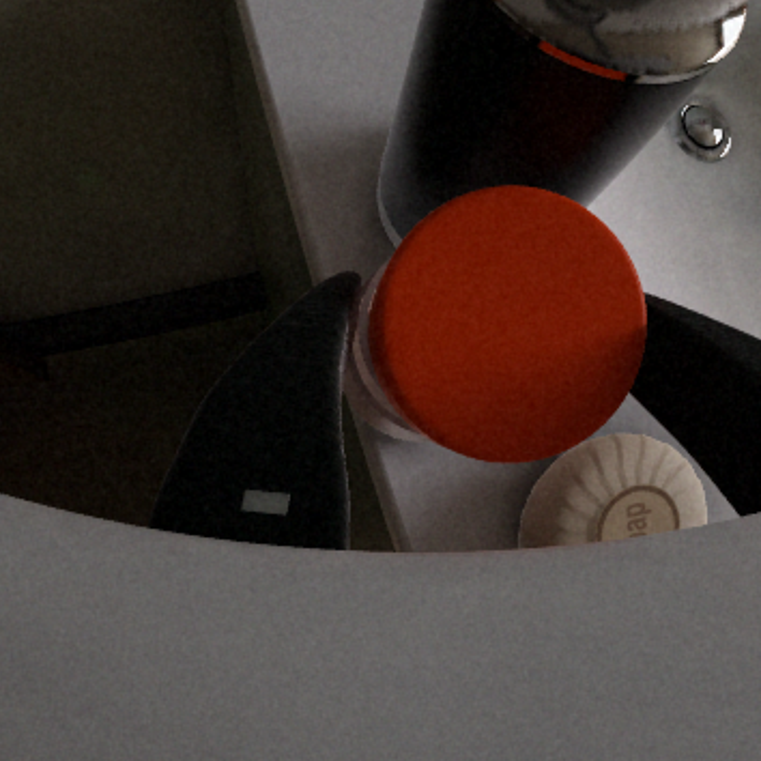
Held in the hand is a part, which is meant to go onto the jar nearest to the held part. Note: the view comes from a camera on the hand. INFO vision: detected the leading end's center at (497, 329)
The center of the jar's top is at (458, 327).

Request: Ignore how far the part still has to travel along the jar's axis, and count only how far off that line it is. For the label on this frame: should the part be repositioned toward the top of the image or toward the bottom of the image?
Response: Top
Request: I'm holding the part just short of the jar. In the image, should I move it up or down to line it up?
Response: up
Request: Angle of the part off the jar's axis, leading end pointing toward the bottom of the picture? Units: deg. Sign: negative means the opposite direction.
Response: -7
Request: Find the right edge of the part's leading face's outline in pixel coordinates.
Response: (614, 319)
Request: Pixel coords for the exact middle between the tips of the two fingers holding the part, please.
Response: (484, 309)
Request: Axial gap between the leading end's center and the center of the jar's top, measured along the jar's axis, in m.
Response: 0.0254 m
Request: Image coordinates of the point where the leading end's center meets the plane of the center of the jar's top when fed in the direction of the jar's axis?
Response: (467, 350)
